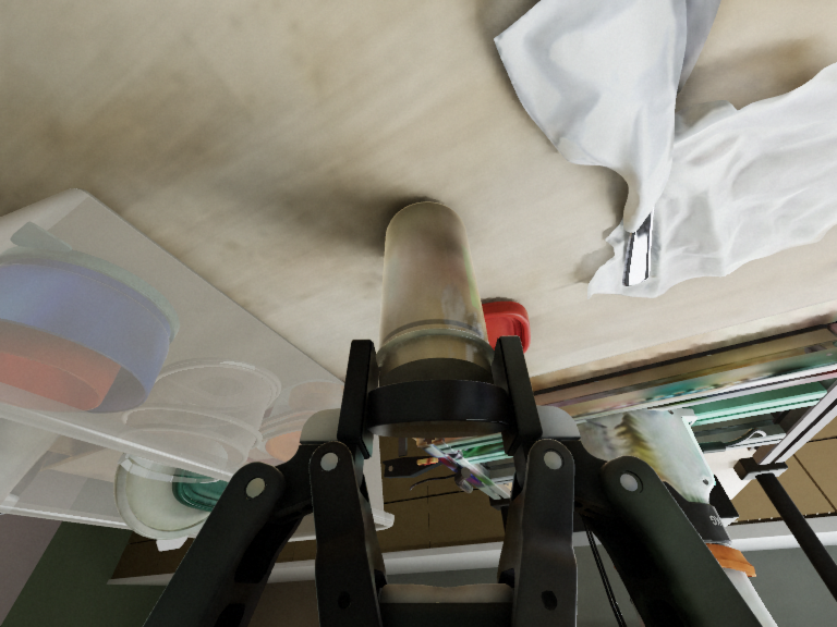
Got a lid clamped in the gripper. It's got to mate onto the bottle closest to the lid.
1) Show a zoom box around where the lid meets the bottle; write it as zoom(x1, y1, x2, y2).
zoom(300, 270, 530, 500)
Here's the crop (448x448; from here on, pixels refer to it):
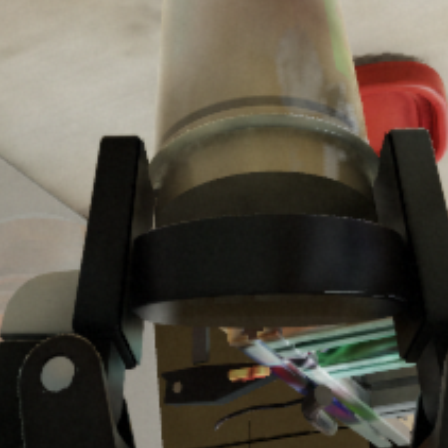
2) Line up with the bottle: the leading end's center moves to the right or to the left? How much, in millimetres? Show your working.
Leading end at (265, 248), bottle at (265, 233)
Gap along the axis ≈ 7.4 mm
Pushed straight on, it lands at (263, 213)
Its miss has a component of 1.3 px to the left
Scale that way ≈ 5.08 px/mm
Offset = 1.3 / 5.08 = 0.3 mm
=> 0.3 mm right
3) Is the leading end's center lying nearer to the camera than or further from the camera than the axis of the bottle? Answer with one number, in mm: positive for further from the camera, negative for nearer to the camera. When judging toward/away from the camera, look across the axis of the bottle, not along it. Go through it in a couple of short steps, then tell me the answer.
Leading end at (265, 248), bottle at (265, 233)
Gap along the axis ≈ 7.4 mm
Pushed straight on, it lands at (263, 213)
Its miss has a component of 20.4 px nearer to the camera
Scale that way ≈ 2.52 px/mm
Offset = 20.4 / 2.52 = 8.1 mm
=> -8.1
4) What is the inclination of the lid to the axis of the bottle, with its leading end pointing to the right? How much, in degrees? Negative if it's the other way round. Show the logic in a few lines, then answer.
Leading end at (265, 248)
10 mm back along its center line: (267, 305)
If it were straight, that would be at (268, 301)
The difference has a component of 1.7 px to the left
At about 5.69 px/mm, that's 1.7 / 5.69 = 0.3 mm
Its tail end leans asin(0.3 / 10) = 2° that way, so its leading end points to the right
=> 2
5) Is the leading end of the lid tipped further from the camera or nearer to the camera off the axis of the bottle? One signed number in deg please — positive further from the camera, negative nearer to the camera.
-15
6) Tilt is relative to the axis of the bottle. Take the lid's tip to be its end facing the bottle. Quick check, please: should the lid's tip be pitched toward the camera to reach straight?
No
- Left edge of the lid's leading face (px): (131, 252)
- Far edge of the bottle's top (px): (268, 281)
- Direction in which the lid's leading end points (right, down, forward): [-0.01, -0.90, 0.44]
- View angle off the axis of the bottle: 62°
